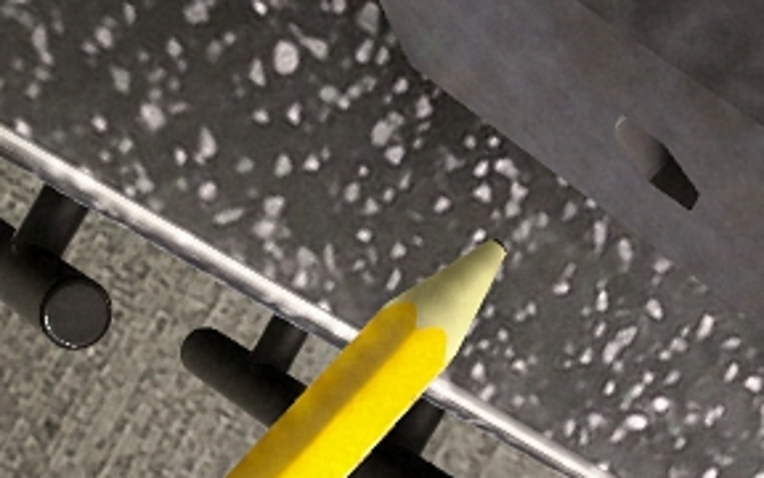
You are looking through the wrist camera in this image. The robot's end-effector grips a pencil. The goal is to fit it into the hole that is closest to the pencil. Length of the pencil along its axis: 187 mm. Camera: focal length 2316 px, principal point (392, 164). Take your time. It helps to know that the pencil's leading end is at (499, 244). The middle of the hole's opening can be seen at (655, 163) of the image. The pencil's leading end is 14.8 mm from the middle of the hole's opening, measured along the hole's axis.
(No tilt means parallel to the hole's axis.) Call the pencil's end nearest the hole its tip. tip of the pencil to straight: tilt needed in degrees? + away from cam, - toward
-10°

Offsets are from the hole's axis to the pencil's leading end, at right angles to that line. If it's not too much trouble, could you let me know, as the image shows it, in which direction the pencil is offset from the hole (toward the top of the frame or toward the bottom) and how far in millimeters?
Toward the top of the frame, 3.9 mm

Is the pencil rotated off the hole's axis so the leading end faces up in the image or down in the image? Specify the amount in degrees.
up, 4°

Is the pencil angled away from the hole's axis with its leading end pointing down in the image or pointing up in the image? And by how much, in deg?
up, 4°

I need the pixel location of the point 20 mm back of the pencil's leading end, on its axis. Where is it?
(343, 415)

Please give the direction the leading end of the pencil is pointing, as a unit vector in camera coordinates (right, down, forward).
[0.64, -0.67, 0.37]

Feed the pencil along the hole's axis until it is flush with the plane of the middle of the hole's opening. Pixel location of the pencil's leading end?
(625, 128)

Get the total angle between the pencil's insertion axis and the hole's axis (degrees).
11°
